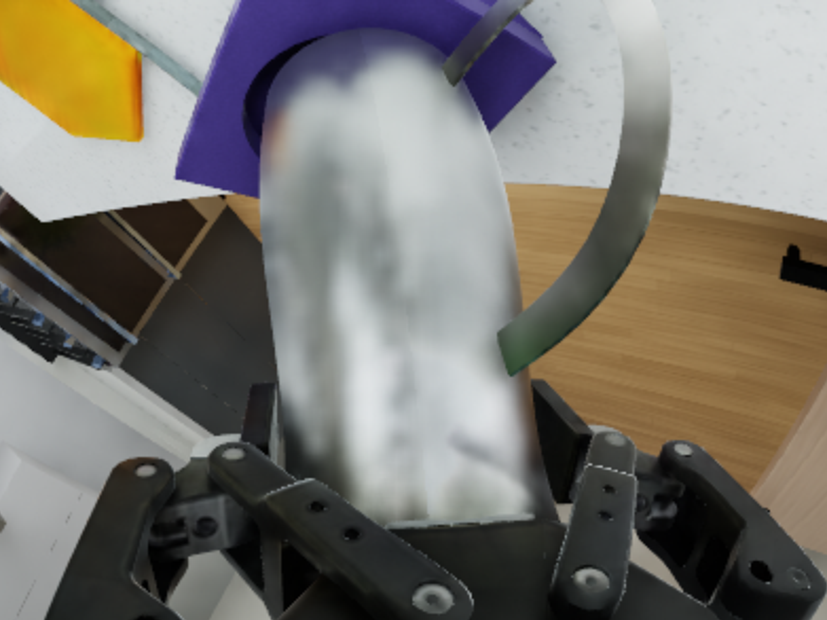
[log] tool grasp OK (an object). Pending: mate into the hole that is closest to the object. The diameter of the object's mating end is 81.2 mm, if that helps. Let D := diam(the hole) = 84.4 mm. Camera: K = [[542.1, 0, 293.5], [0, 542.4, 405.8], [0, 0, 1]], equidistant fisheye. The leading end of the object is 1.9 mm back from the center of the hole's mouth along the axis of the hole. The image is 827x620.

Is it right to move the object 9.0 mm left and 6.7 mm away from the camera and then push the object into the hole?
Yes. It's already straight, so go ahead.
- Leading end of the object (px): (366, 107)
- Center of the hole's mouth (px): (345, 120)
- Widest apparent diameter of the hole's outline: 205 px
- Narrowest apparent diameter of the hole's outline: 156 px
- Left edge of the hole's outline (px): (245, 135)
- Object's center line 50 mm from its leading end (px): (381, 197)
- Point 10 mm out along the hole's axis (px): (347, 135)
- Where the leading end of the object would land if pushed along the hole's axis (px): (366, 105)
